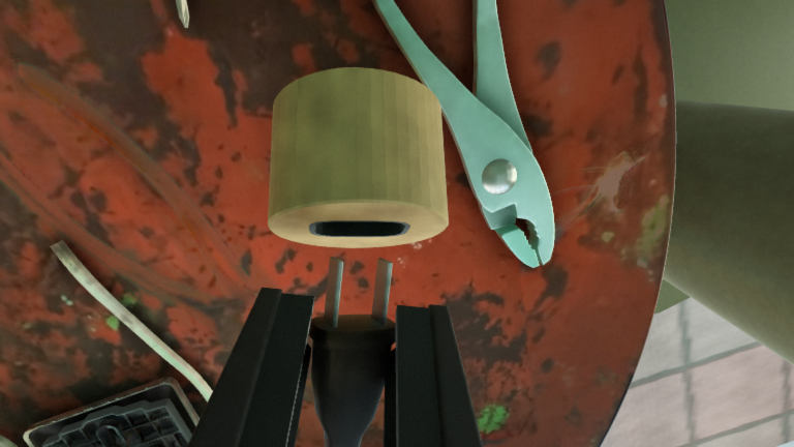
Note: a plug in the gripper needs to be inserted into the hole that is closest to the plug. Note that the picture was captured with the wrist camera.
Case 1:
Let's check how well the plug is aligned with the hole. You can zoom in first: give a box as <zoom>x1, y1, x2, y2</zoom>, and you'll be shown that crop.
<zoom>100, 87, 460, 447</zoom>
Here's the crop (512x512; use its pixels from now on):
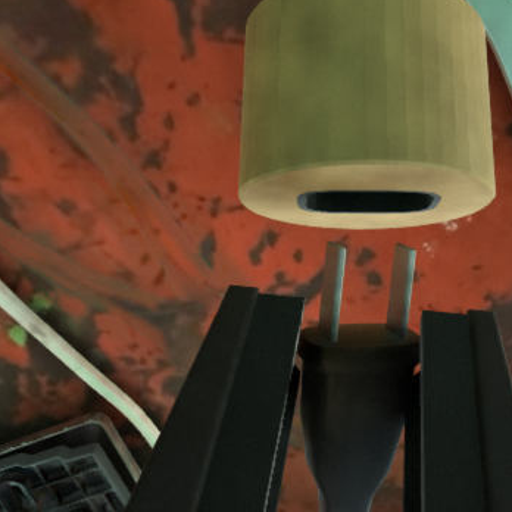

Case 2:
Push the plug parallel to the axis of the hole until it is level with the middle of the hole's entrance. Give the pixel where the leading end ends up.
[371, 191]

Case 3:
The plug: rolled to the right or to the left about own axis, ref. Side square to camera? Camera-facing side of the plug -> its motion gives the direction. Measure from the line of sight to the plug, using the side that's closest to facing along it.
Right

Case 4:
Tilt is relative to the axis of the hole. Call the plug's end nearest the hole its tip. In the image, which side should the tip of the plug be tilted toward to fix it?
Left

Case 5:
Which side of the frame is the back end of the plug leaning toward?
Left

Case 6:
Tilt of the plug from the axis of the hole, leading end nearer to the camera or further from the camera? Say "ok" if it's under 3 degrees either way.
Nearer

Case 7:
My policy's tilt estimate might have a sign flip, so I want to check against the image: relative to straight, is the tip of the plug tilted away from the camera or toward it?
The tip is tilted toward the camera.

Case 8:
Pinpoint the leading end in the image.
[371, 244]

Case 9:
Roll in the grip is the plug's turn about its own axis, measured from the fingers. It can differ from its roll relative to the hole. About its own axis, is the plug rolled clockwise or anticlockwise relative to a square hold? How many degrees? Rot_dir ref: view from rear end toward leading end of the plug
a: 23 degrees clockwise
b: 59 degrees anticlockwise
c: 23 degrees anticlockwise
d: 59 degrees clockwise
a

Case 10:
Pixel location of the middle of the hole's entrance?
[369, 202]

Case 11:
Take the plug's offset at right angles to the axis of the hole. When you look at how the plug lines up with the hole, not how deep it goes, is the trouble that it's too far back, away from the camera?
No

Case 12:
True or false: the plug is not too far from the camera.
True

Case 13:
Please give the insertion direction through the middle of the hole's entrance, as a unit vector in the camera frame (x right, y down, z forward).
[-0.03, -0.96, 0.26]
